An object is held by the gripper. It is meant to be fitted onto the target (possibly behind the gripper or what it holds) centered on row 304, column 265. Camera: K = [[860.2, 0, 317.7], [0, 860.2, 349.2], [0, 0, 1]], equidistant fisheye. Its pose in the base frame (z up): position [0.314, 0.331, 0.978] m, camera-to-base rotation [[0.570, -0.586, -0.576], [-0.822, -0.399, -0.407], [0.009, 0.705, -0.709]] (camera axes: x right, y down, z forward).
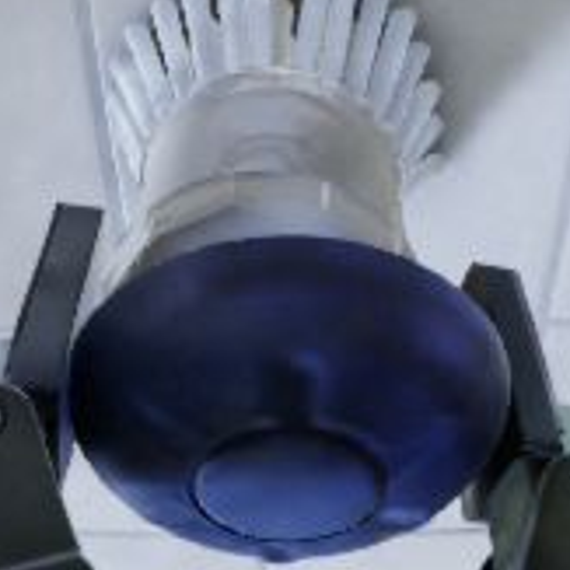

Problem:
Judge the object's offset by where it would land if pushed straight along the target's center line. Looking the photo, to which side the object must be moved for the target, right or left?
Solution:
Left

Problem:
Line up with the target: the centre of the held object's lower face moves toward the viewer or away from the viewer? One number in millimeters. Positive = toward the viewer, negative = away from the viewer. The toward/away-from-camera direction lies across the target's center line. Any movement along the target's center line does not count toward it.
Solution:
-7.6

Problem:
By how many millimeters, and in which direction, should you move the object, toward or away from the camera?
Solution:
7.6 mm away from the camera

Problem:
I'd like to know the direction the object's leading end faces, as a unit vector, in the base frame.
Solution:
[0.00, 0.02, -1.00]

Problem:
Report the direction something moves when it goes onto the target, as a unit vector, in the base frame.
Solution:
[0.00, 0.00, -1.00]

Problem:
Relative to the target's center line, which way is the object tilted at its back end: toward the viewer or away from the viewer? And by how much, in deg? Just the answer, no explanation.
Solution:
Away, 1 deg

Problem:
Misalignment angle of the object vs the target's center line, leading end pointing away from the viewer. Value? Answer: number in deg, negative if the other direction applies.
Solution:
-1

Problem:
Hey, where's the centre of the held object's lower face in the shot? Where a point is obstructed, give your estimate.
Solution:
(287, 405)

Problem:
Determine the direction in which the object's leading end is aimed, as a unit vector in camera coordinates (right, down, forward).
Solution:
[-0.03, -0.71, 0.70]

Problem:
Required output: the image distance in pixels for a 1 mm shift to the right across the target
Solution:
6.1

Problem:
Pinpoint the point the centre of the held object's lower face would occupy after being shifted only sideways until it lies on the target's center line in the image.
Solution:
(258, 440)

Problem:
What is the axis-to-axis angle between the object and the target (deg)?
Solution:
1 deg
